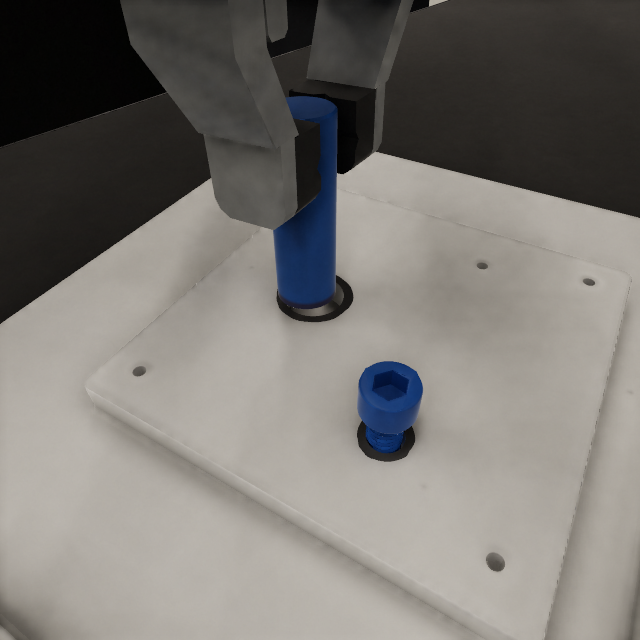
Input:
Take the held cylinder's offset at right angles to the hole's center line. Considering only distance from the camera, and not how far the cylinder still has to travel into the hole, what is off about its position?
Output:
It is too close to the camera

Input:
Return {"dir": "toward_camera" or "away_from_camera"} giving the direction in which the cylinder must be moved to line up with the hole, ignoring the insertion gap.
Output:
{"dir": "away_from_camera"}

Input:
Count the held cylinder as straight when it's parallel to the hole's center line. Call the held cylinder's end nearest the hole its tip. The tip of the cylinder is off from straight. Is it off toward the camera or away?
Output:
toward

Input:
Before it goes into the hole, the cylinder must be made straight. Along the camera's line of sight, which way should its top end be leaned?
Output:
Toward the camera

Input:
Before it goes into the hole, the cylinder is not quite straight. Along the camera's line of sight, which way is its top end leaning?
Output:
Away from the camera

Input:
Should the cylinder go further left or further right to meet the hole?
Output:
right

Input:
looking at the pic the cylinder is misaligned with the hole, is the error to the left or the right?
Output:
to the left

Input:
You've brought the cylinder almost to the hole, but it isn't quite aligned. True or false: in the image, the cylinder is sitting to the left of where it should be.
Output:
True
